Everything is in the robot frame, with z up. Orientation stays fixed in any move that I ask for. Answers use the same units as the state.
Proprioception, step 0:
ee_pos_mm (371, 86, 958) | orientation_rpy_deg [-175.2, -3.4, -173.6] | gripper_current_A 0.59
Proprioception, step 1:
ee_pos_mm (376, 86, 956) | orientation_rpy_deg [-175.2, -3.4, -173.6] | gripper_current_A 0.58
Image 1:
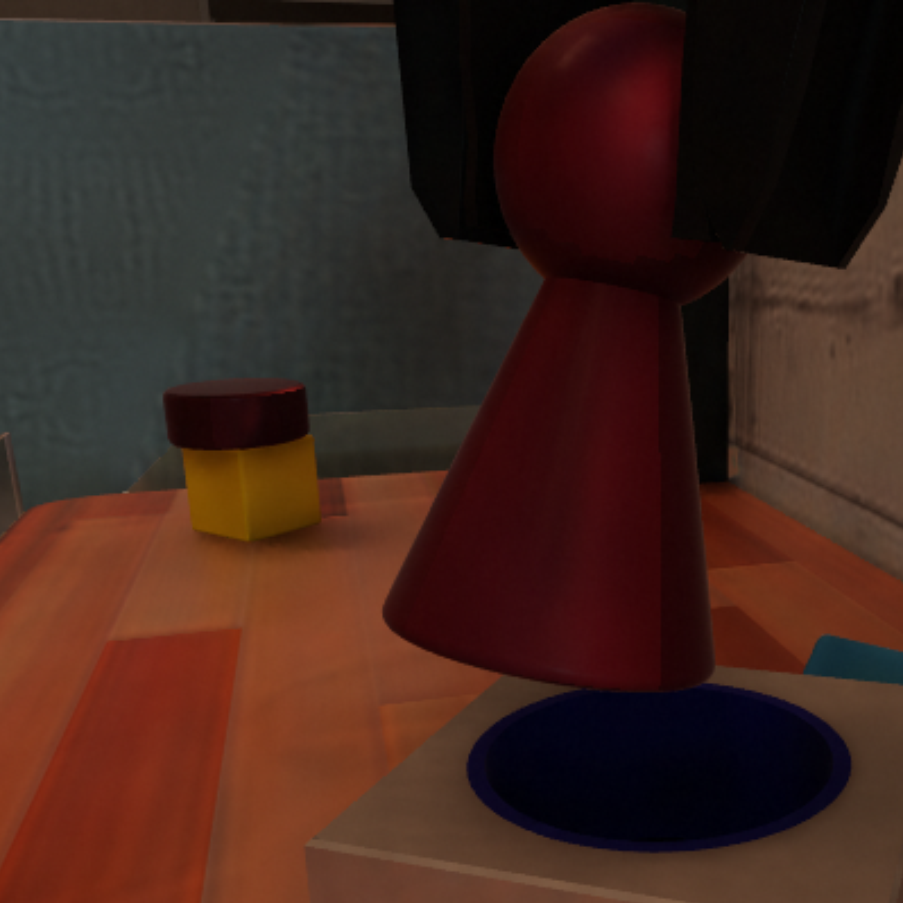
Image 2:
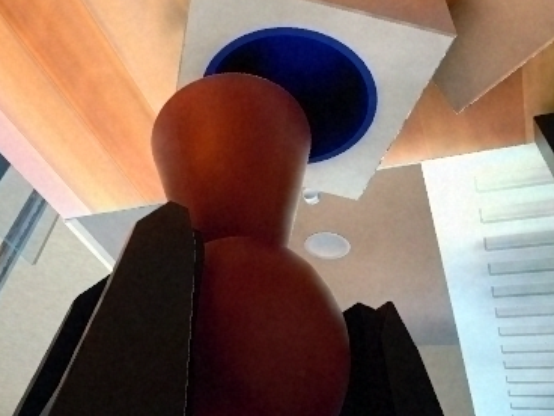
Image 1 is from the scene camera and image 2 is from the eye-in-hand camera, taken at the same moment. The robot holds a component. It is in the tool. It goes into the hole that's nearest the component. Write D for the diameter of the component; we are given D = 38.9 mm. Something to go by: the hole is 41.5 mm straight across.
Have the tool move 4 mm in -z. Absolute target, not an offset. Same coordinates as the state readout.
(376, 86, 952)

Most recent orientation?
[-175.2, -3.4, -173.6]
